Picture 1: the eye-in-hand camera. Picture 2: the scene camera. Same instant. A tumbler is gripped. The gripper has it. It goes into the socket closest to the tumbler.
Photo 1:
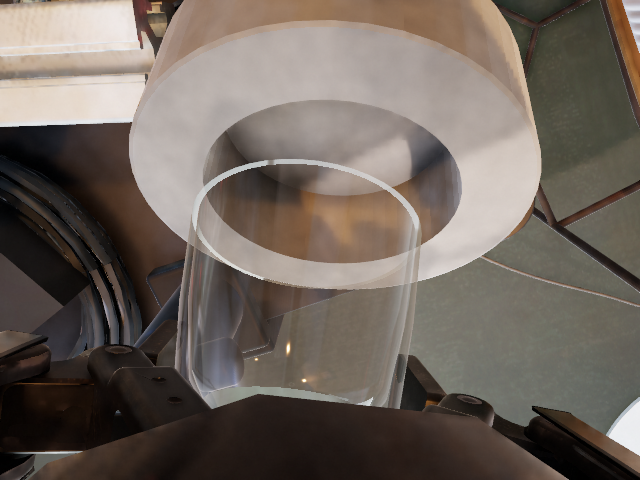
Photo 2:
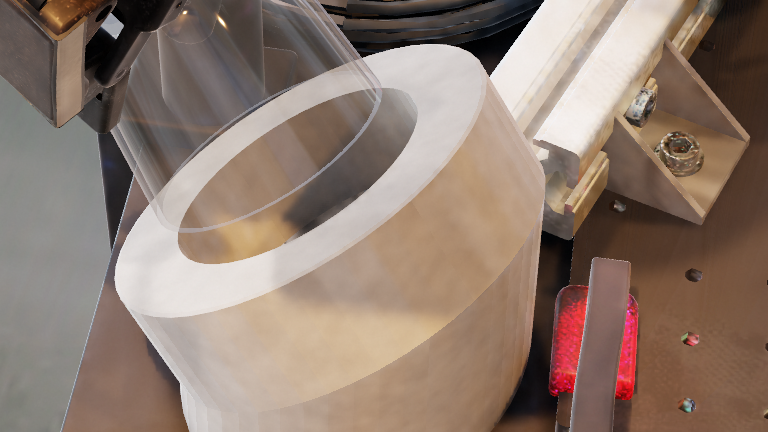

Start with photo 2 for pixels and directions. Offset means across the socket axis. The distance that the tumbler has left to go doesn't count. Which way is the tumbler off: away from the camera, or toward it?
away
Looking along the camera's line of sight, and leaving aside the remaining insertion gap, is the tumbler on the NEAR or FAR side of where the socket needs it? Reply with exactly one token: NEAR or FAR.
FAR
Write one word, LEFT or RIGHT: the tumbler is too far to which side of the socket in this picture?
LEFT
